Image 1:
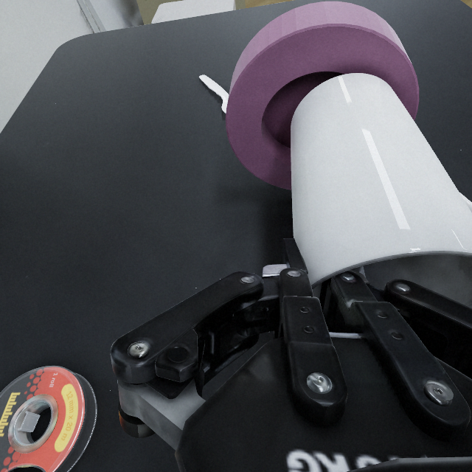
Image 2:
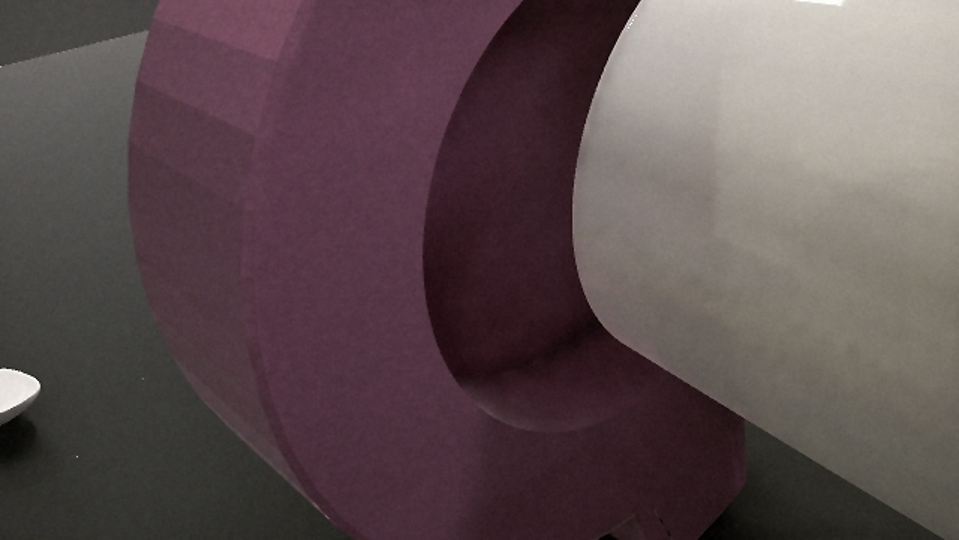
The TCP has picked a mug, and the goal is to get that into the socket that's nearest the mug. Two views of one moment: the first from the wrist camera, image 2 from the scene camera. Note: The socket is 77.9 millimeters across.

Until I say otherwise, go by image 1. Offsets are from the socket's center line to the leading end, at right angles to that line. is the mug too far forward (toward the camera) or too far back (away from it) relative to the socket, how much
too far forward, 2 mm

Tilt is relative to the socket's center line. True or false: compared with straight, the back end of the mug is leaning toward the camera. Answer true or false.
false

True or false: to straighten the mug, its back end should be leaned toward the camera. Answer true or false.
true

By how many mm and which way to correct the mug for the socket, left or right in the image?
17 mm left

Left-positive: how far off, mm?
-17 mm

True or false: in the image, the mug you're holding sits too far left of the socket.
False

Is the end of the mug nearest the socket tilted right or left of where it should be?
left
